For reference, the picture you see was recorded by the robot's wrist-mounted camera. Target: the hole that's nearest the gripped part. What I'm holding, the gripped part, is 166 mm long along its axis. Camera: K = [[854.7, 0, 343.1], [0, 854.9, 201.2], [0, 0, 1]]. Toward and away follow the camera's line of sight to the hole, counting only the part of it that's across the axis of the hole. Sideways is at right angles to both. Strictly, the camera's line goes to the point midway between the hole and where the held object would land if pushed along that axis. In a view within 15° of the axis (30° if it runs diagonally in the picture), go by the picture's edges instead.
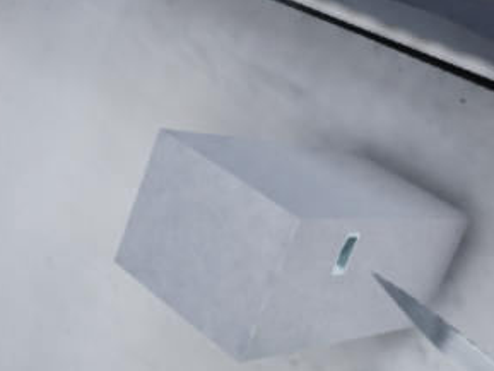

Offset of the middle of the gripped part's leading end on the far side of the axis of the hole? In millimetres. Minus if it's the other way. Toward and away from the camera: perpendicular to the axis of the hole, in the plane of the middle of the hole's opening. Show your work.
Leading end at [370, 270], hole at [345, 254]
Gap along the axis ≈ 7.6 mm
Pushed straight in, it lands at [345, 254]
Its miss has a component of 0.7 px farther from the camera
Scale that way ≈ 2.14 px/mm
Offset = 0.7 / 2.14 = 0.3 mm
Answer: 0.3
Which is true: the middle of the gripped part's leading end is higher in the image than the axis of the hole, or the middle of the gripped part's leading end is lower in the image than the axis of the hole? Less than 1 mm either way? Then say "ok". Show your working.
Leading end at [370, 270], hole at [345, 254]
Gap along the axis ≈ 7.6 mm
Pushed straight in, it lands at [345, 254]
Its miss has a component of 0.2 px down in the image
Scale that way ≈ 4.37 px/mm
Offset = 0.2 / 4.37 = 0.0 mm
Answer: ok
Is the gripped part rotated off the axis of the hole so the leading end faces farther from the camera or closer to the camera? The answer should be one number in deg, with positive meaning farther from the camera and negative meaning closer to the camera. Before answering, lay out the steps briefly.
If it were straight, the gripped part would be seen about 63° from end-on
It's seen about 43° from end-on
Its tail end leans 63 - 43 = 20° closer to the camera, so its leading end points farther from the camera
Answer: 20
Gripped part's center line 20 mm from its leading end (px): [420, 314]
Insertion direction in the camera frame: [-0.73, -0.44, 0.52]
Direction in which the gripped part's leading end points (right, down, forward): [-0.49, -0.39, 0.78]
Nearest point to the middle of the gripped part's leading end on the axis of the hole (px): [369, 270]
